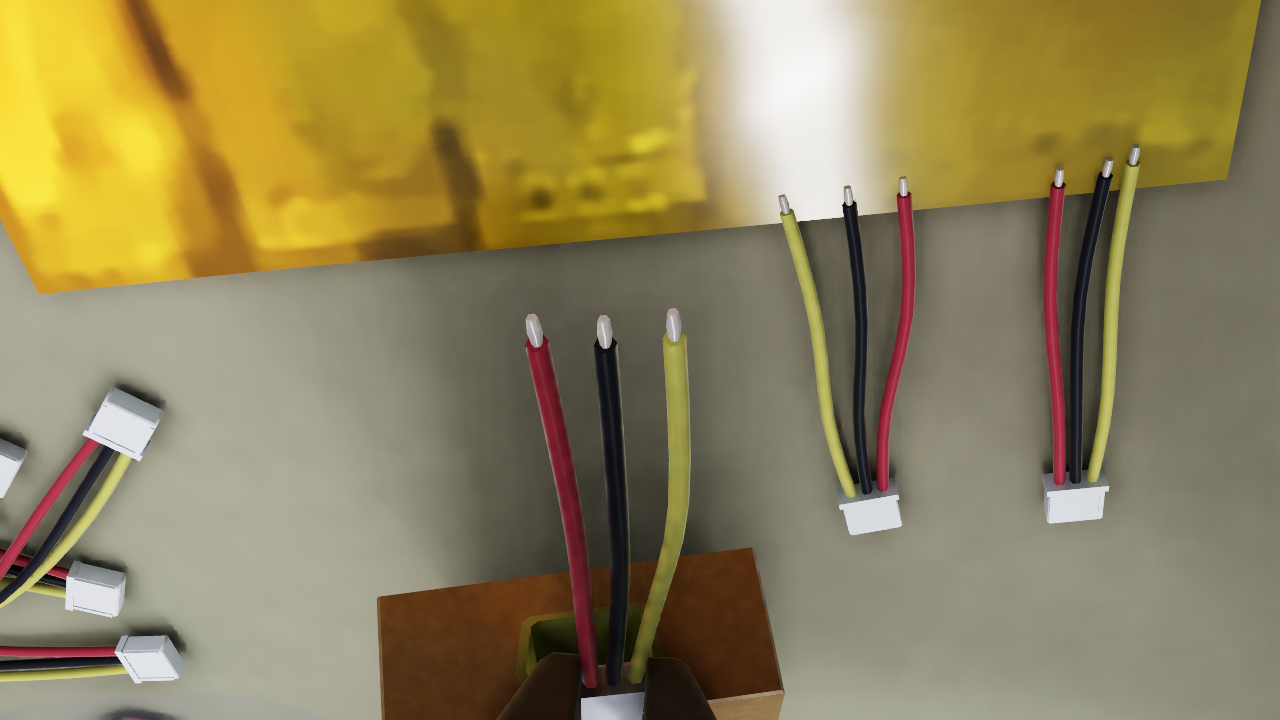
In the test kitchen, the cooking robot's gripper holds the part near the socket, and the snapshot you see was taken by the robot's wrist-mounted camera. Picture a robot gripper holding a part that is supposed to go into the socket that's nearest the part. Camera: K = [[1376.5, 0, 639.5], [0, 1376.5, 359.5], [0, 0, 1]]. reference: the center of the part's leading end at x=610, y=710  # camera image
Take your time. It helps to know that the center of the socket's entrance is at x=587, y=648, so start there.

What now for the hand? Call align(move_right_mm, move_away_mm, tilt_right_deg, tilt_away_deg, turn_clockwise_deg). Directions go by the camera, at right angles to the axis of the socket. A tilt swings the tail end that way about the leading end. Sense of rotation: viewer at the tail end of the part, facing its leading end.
align(-1.5, 5.9, -4, -4, -1)
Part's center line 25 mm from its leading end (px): x=623, y=567
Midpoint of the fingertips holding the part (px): x=613, y=712
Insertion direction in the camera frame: [0.00, 0.55, 0.84]
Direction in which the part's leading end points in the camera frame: [-0.06, 0.61, 0.79]
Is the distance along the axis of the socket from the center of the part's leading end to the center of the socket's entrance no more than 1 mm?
Yes
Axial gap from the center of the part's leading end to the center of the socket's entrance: 0.4 mm
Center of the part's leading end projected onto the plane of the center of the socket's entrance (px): x=610, y=712
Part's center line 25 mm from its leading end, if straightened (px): x=603, y=590
